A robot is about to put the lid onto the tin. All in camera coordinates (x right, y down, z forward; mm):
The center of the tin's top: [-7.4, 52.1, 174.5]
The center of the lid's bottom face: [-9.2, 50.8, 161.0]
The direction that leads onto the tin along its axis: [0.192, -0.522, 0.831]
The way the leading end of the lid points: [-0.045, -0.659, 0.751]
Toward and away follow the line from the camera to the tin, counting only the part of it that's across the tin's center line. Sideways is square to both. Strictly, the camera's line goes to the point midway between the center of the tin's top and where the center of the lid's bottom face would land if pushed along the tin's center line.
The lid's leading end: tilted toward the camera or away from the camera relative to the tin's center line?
Toward

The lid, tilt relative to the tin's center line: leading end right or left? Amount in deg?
Left, 15°

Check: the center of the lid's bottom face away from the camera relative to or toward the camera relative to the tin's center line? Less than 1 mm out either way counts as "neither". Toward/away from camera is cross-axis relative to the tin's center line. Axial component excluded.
Toward
